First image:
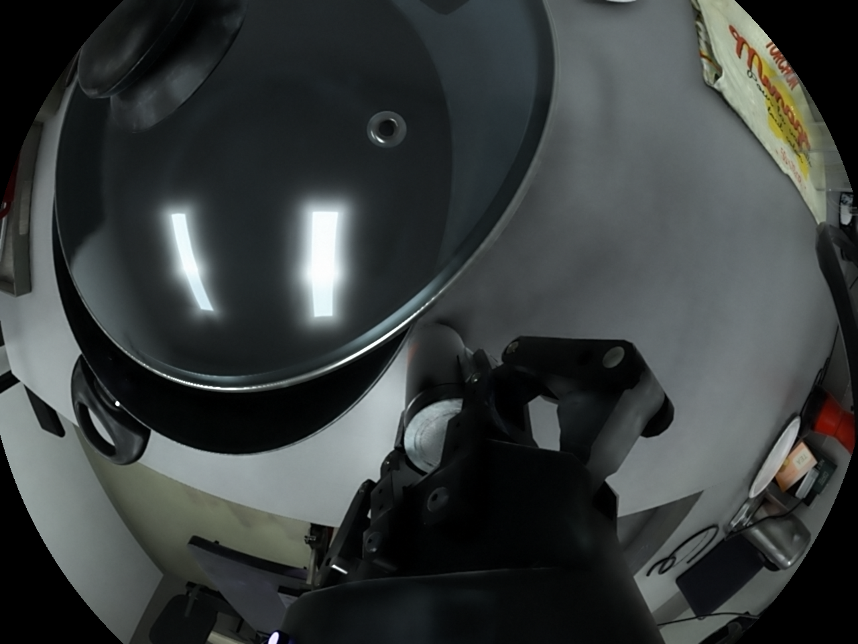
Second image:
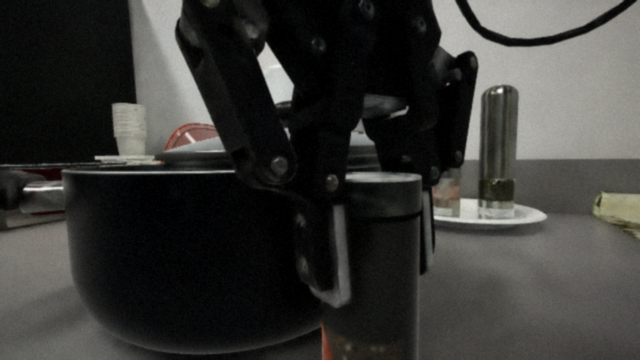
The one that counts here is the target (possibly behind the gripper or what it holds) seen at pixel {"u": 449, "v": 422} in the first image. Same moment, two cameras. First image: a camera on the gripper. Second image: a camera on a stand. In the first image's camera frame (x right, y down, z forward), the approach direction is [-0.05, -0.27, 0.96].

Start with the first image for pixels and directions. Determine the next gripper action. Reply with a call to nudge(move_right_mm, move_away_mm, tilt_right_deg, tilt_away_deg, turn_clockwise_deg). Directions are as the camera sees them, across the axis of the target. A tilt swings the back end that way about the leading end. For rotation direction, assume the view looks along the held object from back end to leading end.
nudge(-0.2, 0.4, 0, 0, 0)
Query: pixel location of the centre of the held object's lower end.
(450, 424)
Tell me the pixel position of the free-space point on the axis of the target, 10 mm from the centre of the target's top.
(451, 435)
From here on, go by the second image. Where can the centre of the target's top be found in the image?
(368, 211)
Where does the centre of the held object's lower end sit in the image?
(369, 206)
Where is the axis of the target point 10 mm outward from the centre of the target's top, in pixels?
(369, 187)
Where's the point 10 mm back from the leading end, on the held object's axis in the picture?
(369, 182)
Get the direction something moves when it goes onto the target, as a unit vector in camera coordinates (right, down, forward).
[0.01, 1.00, 0.08]
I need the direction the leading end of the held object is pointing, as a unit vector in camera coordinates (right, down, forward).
[0.01, 1.00, 0.08]
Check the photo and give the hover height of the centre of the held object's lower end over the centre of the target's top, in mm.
2.2 mm
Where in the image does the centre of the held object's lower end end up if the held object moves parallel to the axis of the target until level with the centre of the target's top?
(369, 211)
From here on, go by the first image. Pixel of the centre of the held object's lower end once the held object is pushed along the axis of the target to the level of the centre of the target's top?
(449, 421)
